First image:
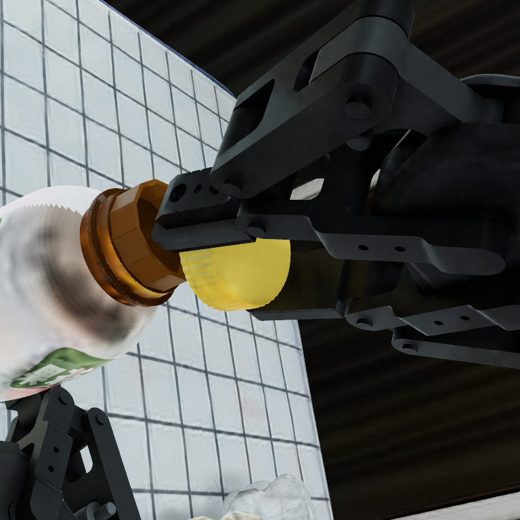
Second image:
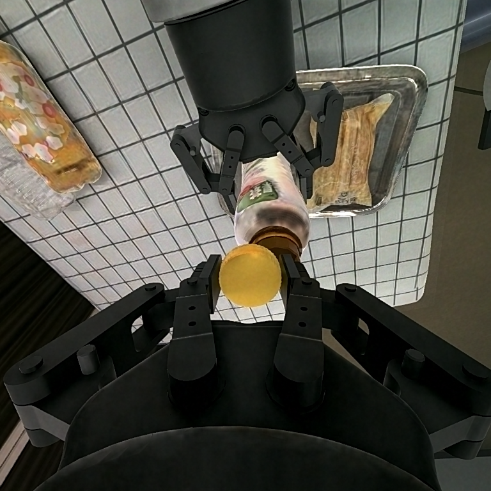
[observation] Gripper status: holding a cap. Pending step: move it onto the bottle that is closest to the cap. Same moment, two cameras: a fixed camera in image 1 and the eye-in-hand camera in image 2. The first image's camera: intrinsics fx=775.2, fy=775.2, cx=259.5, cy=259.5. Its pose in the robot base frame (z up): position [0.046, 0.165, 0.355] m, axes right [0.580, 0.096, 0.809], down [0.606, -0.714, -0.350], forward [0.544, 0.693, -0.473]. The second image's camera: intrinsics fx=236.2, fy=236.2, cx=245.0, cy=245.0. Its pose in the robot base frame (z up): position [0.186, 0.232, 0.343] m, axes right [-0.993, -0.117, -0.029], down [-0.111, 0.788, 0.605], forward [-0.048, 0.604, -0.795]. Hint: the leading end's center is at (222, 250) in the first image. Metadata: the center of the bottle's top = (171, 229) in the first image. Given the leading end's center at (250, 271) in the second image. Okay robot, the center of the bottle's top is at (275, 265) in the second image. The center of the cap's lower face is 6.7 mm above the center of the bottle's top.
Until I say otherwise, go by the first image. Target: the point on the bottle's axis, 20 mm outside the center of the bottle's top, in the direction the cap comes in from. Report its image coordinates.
(221, 204)
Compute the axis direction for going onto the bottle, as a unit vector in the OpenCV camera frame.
[-0.81, 0.35, 0.47]
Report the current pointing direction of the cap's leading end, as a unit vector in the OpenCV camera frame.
[-0.76, 0.10, 0.64]
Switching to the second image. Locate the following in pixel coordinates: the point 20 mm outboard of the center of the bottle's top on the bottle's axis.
(278, 287)
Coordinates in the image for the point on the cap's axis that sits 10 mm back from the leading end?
(250, 278)
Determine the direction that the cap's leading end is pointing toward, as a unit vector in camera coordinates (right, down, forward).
[0.03, -0.34, 0.94]
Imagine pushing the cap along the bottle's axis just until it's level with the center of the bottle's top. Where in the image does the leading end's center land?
(250, 265)
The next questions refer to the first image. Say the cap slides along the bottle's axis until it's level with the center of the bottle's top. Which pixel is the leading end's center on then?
(206, 257)
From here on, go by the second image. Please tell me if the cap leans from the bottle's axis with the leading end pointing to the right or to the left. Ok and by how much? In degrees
left, 1°
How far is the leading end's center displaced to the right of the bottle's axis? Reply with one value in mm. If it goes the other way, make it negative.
-17.3
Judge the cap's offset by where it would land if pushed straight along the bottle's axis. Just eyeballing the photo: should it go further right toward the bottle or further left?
It should go further right.
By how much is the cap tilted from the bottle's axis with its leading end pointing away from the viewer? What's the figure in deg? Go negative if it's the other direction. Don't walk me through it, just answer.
17
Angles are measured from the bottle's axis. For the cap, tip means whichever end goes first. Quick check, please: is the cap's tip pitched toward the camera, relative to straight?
No
